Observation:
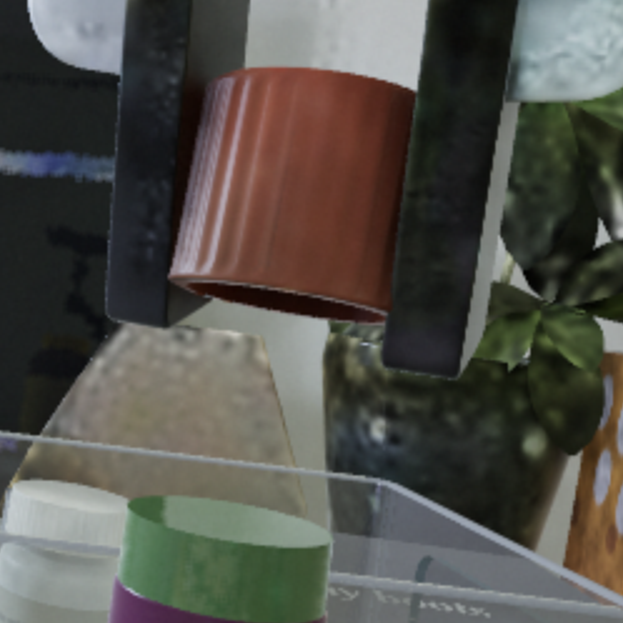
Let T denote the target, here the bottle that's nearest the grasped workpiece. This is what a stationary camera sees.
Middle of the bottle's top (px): (228, 519)
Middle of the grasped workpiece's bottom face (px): (284, 303)
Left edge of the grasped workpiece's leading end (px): (166, 282)
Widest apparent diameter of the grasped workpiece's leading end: 246 px
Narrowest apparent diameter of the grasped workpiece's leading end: 25 px
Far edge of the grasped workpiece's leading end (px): (281, 314)
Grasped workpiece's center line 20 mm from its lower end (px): (320, 114)
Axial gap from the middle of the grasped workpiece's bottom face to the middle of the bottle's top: 22.6 mm
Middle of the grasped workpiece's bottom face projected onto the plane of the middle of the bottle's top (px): (256, 521)
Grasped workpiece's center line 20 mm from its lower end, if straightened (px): (310, 108)
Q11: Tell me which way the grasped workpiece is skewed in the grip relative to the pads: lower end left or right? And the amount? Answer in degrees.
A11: 0 degrees
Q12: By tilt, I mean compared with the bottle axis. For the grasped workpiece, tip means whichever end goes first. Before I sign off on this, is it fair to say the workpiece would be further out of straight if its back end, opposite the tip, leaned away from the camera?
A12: Yes
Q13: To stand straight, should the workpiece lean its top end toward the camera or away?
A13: toward
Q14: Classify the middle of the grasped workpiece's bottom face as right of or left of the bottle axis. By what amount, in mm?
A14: Right, 2.7 mm
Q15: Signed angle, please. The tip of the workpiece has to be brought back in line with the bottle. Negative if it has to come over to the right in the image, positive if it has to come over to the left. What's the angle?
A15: -3°
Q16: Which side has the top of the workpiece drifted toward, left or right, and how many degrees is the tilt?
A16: Right, 3°
